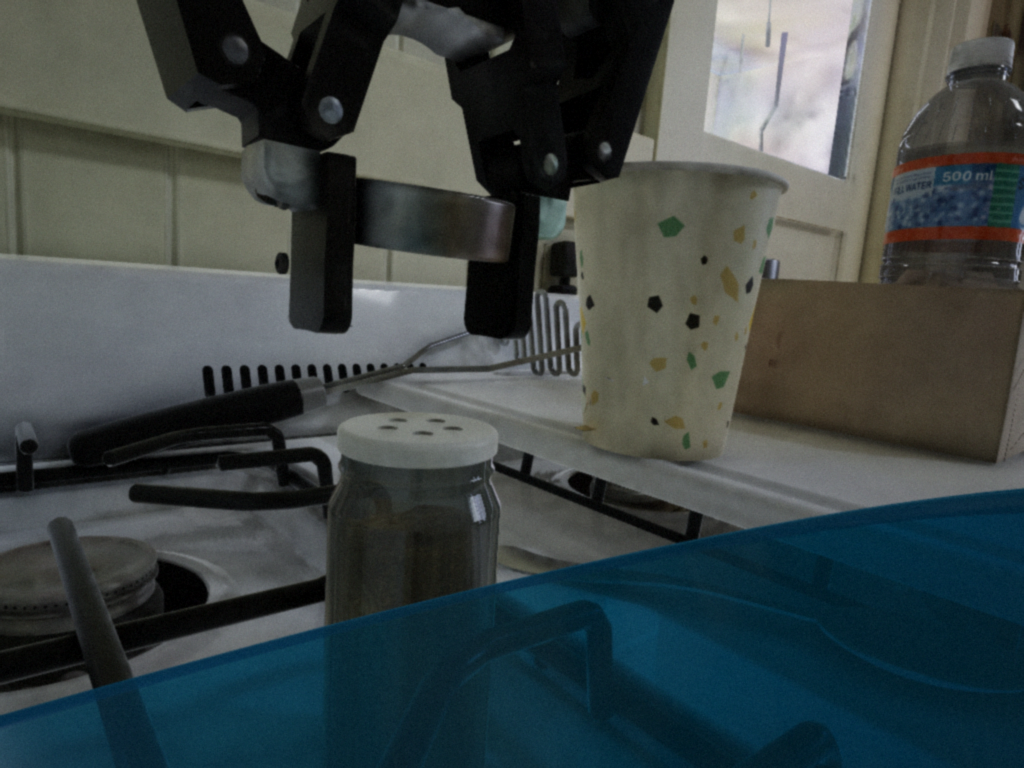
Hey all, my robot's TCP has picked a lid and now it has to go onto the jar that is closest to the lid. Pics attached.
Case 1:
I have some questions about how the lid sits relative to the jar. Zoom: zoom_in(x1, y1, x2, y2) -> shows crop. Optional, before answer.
zoom_in(190, 110, 610, 530)
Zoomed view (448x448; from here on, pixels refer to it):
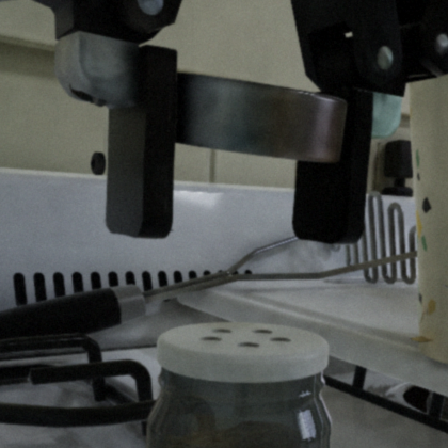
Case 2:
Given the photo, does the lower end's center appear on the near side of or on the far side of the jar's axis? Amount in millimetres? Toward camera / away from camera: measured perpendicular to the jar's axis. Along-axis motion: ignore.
4.1 mm to the far side
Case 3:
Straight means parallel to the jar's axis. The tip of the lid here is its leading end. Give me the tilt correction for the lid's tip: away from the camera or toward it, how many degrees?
Toward the camera, 6°
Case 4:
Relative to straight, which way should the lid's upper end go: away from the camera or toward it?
Its upper end should go away from the camera.
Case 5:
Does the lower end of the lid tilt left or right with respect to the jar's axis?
left
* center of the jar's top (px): (244, 336)
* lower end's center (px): (245, 149)
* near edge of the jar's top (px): (244, 356)
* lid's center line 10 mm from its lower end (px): (250, 104)
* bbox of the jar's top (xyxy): [158, 321, 327, 356]
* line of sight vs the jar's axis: 78°
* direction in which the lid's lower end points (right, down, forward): [-0.14, 0.97, 0.22]
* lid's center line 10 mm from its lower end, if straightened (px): (247, 104)
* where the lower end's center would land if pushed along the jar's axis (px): (236, 333)
